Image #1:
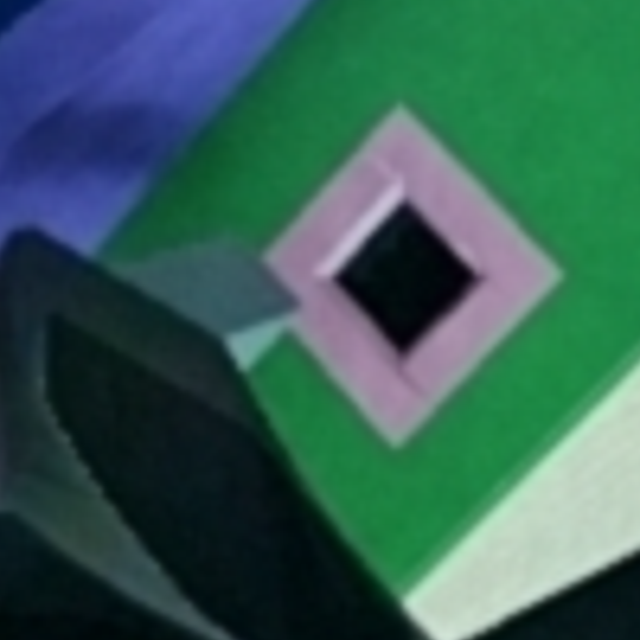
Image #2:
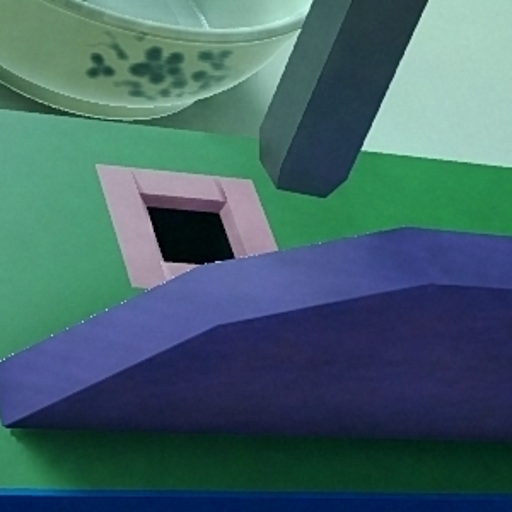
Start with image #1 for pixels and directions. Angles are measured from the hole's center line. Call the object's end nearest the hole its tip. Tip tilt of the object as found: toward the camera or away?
As found, the tip is tilted 6° away from the camera.
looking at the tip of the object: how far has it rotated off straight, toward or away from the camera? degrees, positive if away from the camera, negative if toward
+6°
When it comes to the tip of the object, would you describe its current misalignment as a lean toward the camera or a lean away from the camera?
Away
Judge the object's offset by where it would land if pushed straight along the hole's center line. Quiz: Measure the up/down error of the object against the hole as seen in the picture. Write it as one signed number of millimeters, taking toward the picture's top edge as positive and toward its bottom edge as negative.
-4 mm
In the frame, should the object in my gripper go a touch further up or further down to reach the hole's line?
up
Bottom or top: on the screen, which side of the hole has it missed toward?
bottom
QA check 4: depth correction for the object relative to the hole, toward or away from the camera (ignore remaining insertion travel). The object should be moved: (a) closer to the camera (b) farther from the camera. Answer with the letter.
a
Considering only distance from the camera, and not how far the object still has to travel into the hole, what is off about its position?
It is too far from the camera
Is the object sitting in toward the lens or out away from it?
out
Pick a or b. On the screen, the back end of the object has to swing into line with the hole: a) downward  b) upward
b
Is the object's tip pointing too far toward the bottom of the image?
No
